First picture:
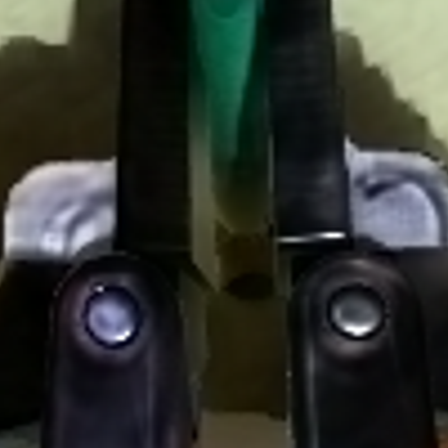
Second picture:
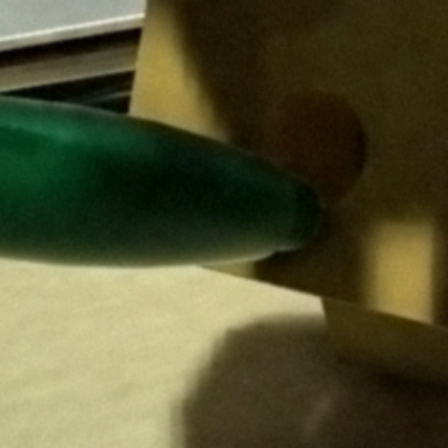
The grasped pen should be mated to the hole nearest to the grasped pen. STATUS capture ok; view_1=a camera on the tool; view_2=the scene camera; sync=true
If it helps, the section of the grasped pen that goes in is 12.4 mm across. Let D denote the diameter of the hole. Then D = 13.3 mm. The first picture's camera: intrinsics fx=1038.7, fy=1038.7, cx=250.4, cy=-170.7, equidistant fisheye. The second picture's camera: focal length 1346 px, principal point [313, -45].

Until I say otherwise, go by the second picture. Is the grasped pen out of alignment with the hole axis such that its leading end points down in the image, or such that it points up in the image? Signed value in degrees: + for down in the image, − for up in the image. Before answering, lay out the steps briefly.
Leading end at [294, 212]
30 mm back along its center line: [120, 191]
If it were straight, that would be at [113, 215]
The difference has a component of 24.8 px up in the image
At about 11.56 px/mm, that's 24.8 / 11.56 = 2.1 mm
Its tail end leans asin(2.1 / 30) = 4° that way, so its leading end points down in the image
Answer: 4
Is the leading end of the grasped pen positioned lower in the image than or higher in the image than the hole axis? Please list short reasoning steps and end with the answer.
Leading end at [294, 212], hole at [313, 147]
Gap along the axis ≈ 3.9 mm
Pushed straight in, it lands at [313, 212]
Its miss has a component of 64.5 px down in the image
Scale that way ≈ 9.25 px/mm
Offset = 64.5 / 9.25 = 7.0 mm
Answer: lower
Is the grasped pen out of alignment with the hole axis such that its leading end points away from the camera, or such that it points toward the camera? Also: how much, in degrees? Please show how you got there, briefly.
If it were straight, the grasped pen would be seen about 32° from end-on
It's seen about 31° from end-on
Its tail end leans 32 - 31 = 1° toward the camera, so its leading end points away from the camera
Answer: away, 1°
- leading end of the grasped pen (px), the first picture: [248, 222]
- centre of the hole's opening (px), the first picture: [253, 265]
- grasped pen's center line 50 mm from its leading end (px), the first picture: [237, 101]
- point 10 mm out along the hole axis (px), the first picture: [252, 245]
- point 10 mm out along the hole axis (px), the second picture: [263, 144]
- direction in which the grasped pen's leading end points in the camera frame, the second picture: [0.50, 0.22, 0.84]
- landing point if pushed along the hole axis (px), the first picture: [249, 230]
